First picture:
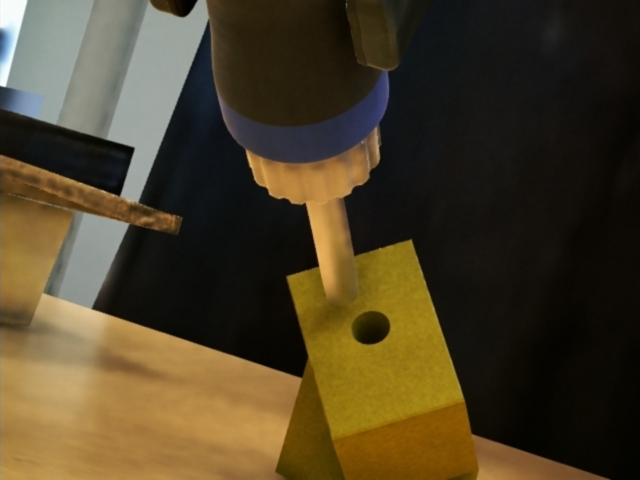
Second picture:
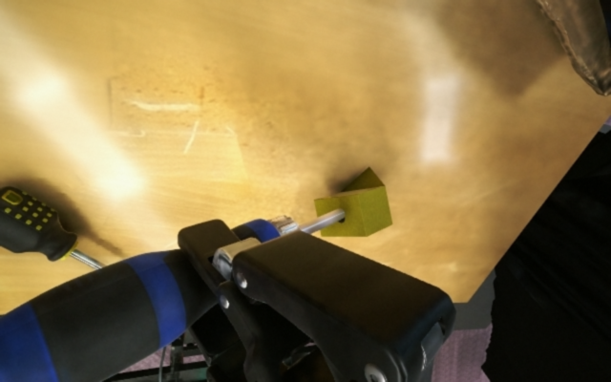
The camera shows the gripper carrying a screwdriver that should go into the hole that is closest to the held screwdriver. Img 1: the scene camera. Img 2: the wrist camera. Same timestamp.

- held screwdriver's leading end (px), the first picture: x=342, y=292
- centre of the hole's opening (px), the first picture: x=370, y=327
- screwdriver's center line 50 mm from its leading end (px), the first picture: x=317, y=161
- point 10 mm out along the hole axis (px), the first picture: x=364, y=305
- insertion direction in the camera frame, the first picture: [0.16, 0.54, 0.83]
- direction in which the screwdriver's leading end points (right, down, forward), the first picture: [0.11, 0.57, 0.81]
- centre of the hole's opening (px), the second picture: x=340, y=217
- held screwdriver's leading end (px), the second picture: x=340, y=213
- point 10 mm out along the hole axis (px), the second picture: x=331, y=220
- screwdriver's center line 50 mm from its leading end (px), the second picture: x=291, y=235
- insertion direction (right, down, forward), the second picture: [0.71, -0.17, 0.68]
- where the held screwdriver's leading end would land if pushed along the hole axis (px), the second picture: x=346, y=211
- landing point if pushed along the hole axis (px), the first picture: x=346, y=307
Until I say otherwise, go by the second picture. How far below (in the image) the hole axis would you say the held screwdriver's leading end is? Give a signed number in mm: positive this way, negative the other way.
-2.4
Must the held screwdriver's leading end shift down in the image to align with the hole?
yes
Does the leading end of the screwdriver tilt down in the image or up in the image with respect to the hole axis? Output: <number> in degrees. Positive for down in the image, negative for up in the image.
-3.3
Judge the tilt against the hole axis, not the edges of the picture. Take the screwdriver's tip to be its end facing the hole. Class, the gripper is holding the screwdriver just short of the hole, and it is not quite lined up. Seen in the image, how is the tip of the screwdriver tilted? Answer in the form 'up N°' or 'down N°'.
up 3.3°
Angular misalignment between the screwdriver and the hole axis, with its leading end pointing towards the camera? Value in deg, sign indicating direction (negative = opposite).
-0.9
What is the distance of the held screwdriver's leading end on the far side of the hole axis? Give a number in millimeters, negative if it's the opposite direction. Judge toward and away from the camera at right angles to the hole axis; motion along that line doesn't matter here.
-7.8
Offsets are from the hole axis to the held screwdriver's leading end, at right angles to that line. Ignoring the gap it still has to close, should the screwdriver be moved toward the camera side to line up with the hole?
No
